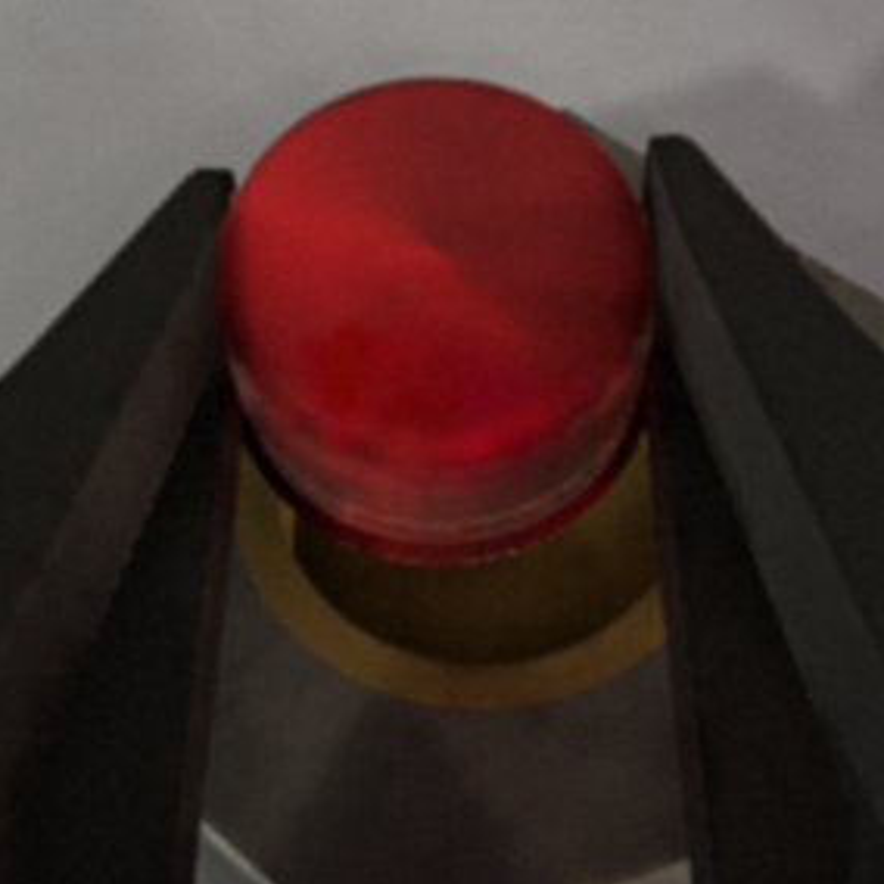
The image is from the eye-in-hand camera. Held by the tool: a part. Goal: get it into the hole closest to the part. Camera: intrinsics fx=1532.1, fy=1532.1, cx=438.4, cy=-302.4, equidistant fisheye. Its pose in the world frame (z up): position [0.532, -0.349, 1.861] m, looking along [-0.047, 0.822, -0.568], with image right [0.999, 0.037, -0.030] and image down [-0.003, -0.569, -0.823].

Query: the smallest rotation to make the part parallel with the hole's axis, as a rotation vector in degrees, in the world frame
[-9, -1, 0]
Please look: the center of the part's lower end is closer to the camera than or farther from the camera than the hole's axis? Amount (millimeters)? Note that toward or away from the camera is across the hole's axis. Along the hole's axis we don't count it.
0.0 mm
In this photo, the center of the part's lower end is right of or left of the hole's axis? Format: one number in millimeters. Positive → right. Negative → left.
-3.1
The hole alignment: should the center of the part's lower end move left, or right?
Right
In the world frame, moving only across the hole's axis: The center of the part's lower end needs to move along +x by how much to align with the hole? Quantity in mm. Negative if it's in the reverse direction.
+3.1
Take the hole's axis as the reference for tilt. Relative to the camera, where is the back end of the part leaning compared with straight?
Toward the camera
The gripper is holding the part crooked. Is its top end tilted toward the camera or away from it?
toward
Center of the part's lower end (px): [441, 367]
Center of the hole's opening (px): [483, 477]
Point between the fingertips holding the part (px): [439, 213]
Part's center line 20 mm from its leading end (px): [436, 259]
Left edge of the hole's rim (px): [277, 481]
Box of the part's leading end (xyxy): [230, 187, 652, 566]
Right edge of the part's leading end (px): [652, 357]
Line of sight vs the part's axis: 22°
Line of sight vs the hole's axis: 26°
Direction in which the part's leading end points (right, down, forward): [0.02, 0.73, 0.69]
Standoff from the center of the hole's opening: 20.0 mm
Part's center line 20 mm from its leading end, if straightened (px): [432, 220]
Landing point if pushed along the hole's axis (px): [447, 478]
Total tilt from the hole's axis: 9°
